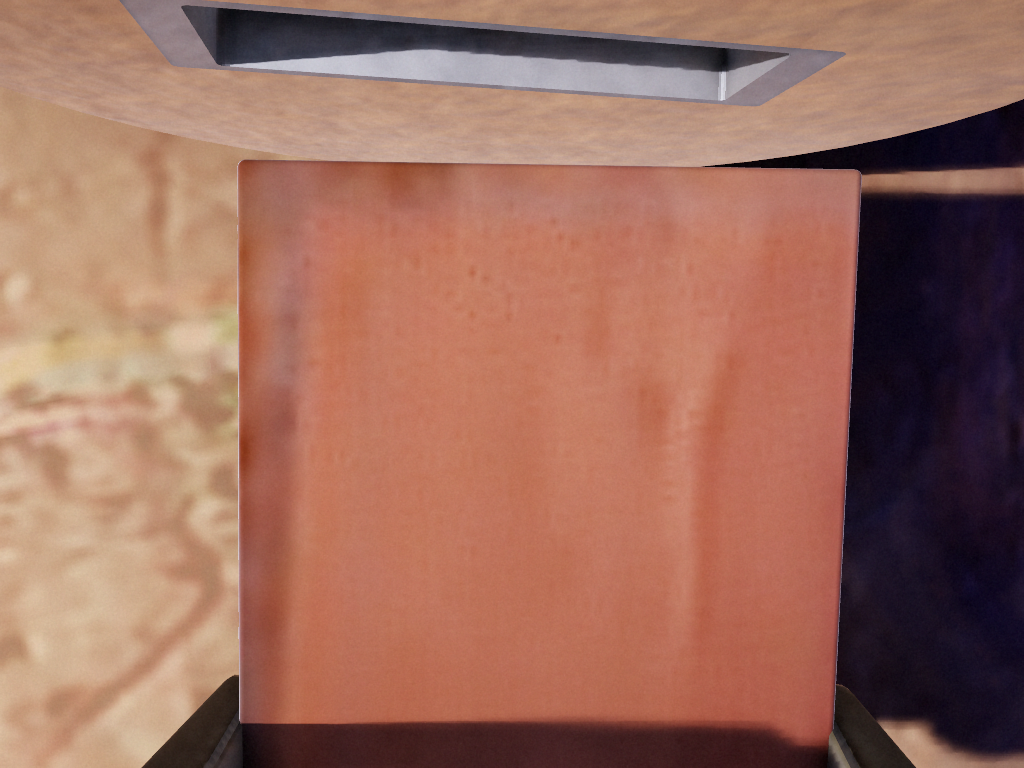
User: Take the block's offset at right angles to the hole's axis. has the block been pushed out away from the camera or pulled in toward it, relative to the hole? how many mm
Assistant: pulled in toward the camera, 3.4 mm
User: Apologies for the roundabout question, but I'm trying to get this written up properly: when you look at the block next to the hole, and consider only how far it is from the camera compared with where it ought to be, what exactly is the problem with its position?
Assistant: It's too close to the camera
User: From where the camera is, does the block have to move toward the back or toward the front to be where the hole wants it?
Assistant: back
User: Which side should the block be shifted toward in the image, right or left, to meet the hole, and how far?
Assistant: Left, 6.2 mm
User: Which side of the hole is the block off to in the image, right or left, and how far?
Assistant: Right, 6.2 mm
